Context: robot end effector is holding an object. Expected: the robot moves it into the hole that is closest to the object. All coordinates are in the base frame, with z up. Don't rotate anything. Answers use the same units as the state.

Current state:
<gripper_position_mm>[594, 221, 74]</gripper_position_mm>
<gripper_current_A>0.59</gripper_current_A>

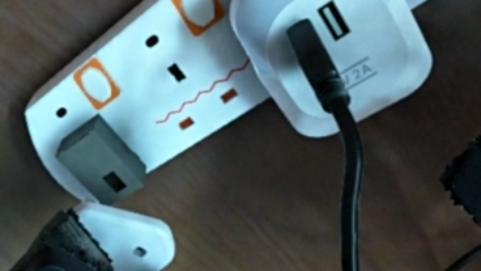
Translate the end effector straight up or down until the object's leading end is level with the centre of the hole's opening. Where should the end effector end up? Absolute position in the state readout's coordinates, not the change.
[594, 221, 62]
